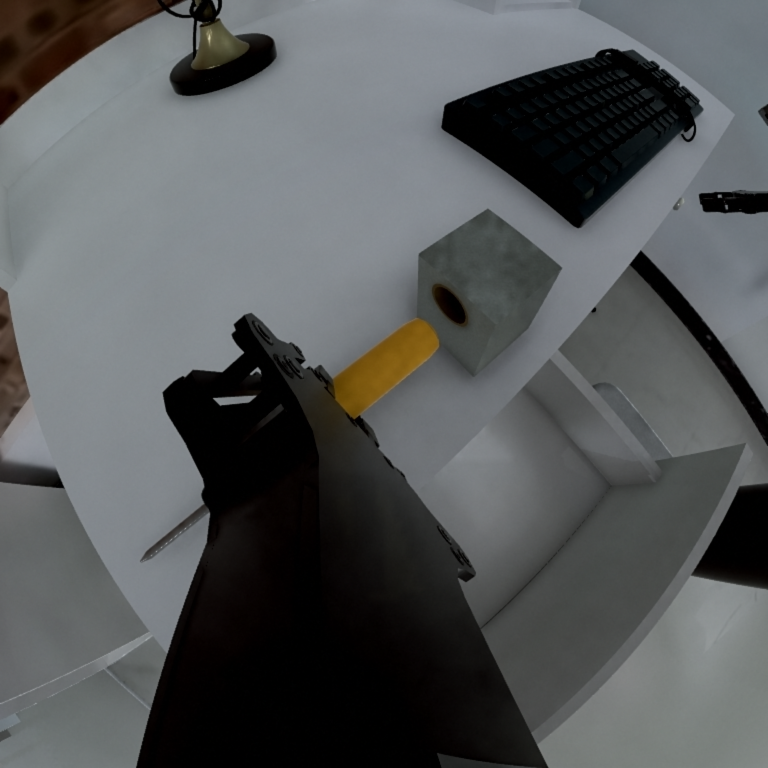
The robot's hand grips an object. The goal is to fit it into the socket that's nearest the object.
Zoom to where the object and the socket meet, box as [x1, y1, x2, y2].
[290, 240, 510, 460]
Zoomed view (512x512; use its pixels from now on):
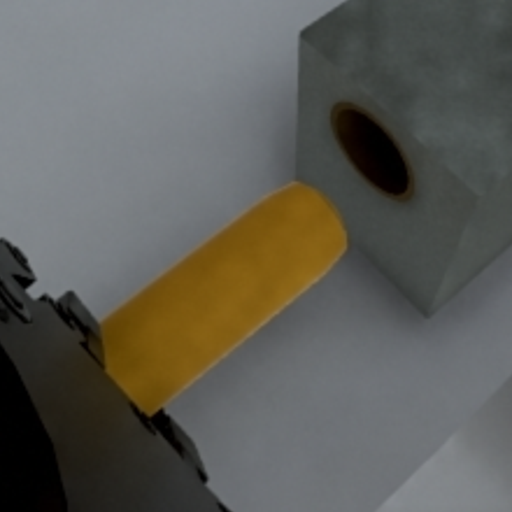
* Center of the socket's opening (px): (371, 152)
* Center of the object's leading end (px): (326, 210)
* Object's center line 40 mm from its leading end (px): (157, 343)
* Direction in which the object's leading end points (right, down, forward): [0.77, -0.61, 0.16]
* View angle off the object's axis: 70°
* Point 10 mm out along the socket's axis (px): (333, 181)
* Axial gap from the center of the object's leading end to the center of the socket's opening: 15 mm
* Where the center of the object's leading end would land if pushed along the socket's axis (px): (381, 166)
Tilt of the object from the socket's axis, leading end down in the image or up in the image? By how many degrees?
0°
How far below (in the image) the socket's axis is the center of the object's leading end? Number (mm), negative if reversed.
3
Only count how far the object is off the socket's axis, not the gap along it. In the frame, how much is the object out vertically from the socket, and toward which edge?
3 mm, toward the bottom edge
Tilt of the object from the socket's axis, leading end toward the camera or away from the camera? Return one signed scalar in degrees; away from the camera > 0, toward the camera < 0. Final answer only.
-1
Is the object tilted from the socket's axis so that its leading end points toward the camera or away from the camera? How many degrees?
Toward, 1°
